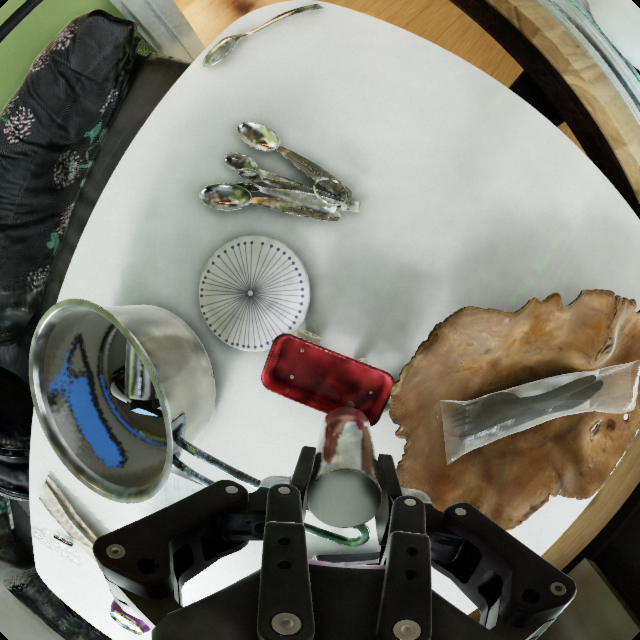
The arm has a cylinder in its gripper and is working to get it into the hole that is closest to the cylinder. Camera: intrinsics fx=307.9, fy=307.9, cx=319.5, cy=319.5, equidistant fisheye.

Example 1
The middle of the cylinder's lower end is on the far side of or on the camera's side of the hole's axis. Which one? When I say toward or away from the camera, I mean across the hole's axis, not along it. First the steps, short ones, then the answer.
Leading end at x=345, y=429, hole at x=326, y=382
Gap along the axis ≈ 37.7 mm
Pushed straight in, it lands at x=346, y=408
Its miss has a component of 24.0 px away from the camera
Scale that way ≈ 1.23 px/mm
Offset = 24.0 / 1.23 = 19.5 mm
=> Far side
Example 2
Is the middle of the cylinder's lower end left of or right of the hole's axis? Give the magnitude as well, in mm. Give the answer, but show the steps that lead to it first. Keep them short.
Leading end at x=345, y=429, hole at x=326, y=382
Gap along the axis ≈ 37.7 mm
Pushed straight in, it lands at x=346, y=408
Its miss has a component of 21.8 px right
Scale that way ≈ 1.32 px/mm
Offset = 21.8 / 1.32 = 16.5 mm
=> Right, 16.5 mm
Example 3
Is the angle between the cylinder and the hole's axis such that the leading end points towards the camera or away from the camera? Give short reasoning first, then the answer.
Leading end at x=345, y=429
50 mm back along its center line: x=345, y=466
If it were straight, that would be at x=344, y=470
The difference has a component of 4.0 px towards the camera
At about 1.63 px/mm, that's 4.0 / 1.63 = 2.5 mm
Its rear end leans asin(2.5 / 50) = 3° that way, so its leading end points away from the camera
=> Away
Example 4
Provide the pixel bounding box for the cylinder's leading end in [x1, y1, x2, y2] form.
[321, 406, 370, 451]
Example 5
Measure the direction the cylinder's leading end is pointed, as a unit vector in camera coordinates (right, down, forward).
[0.08, -0.04, 1.00]
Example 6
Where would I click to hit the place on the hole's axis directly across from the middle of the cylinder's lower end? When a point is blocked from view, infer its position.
x=323, y=399
